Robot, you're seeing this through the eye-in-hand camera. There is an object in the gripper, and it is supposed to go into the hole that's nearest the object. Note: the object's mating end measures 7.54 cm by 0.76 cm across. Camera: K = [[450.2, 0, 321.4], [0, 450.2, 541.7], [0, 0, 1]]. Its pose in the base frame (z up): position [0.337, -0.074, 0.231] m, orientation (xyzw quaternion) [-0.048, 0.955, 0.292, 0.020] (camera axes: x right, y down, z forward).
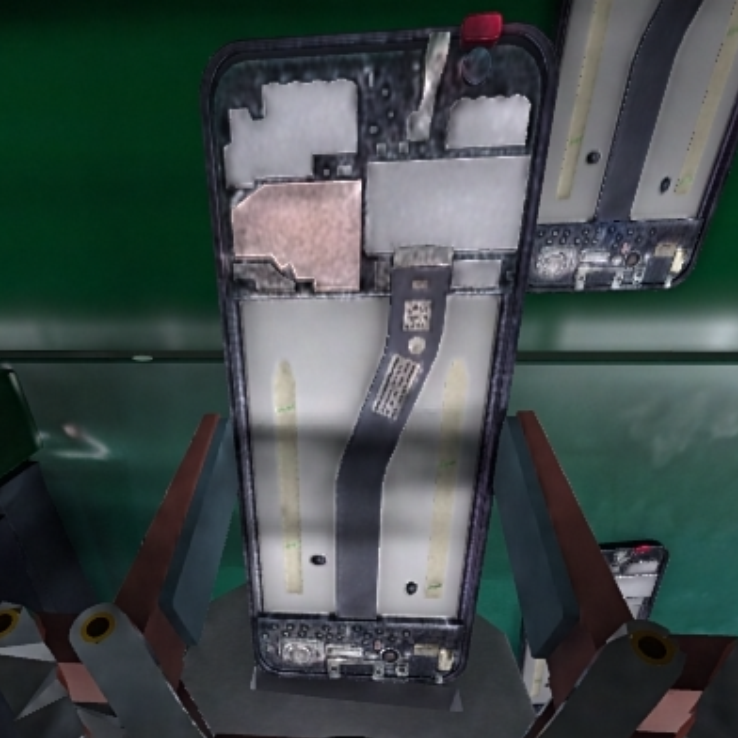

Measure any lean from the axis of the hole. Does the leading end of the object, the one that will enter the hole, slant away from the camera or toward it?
toward
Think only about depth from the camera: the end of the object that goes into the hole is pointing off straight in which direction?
Toward the camera
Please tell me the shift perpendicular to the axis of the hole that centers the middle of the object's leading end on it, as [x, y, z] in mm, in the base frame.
[-0.3, 0.0, 0.2]
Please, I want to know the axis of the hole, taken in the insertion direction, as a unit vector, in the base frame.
[0.00, 1.00, 0.00]
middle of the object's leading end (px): (358, 674)
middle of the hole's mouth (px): (356, 688)
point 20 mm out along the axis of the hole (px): (363, 652)
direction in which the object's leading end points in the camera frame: [0.01, 0.90, 0.43]
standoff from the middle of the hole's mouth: 7.9 mm
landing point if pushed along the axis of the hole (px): (355, 688)
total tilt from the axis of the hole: 10 degrees
